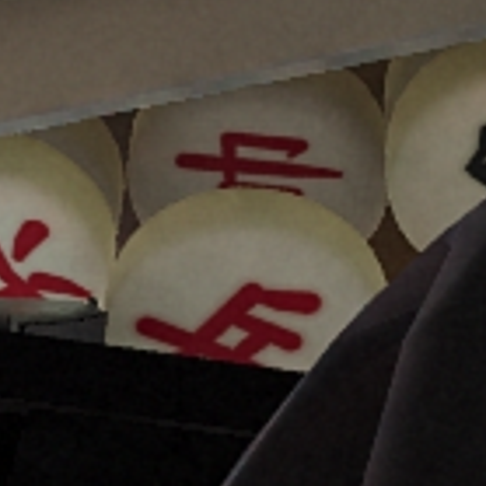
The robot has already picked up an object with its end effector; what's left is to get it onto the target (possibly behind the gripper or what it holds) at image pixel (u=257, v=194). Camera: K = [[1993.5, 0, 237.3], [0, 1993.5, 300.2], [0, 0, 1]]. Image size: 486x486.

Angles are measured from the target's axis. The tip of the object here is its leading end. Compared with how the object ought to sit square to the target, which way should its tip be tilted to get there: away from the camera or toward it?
Toward it
